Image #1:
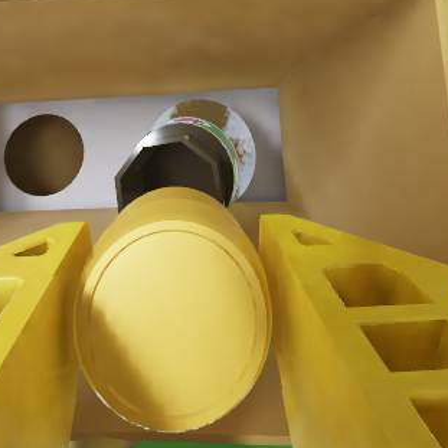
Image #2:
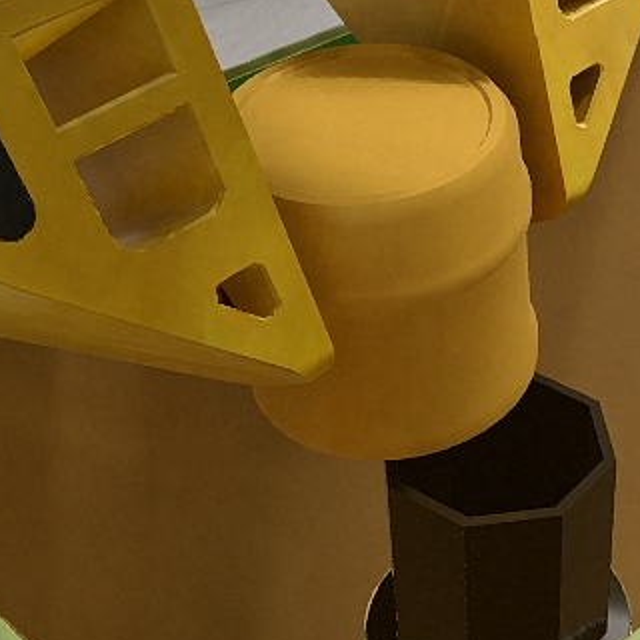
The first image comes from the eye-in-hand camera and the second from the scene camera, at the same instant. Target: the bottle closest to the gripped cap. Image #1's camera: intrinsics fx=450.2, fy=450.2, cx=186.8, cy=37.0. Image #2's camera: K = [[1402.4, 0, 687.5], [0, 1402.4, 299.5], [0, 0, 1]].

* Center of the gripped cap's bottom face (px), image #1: (175, 263)
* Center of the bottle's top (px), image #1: (168, 191)
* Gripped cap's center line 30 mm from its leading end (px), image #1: (173, 311)
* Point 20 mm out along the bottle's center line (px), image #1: (156, 205)
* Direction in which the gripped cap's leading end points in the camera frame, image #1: [-0.01, 0.22, 0.98]
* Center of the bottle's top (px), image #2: (498, 442)
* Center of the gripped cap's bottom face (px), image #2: (396, 355)
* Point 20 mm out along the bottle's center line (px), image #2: (497, 305)
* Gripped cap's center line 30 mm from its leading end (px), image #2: (366, 149)
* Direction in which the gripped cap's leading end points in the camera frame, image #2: [-0.03, 0.75, 0.66]
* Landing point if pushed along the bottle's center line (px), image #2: (398, 394)
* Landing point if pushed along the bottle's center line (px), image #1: (178, 255)
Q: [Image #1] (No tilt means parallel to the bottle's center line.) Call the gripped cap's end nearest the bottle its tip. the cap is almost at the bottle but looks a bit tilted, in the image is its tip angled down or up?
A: its tip is angled down.
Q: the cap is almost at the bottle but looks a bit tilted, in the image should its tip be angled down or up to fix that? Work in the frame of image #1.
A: its tip should be angled up.
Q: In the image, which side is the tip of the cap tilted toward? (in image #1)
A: Left
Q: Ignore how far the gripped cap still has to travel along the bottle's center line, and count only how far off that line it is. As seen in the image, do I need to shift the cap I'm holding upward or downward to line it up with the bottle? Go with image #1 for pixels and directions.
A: upward
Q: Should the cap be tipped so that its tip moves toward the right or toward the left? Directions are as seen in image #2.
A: Its tip should move toward the left.
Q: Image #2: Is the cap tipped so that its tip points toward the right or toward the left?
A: Its tip points toward the right.
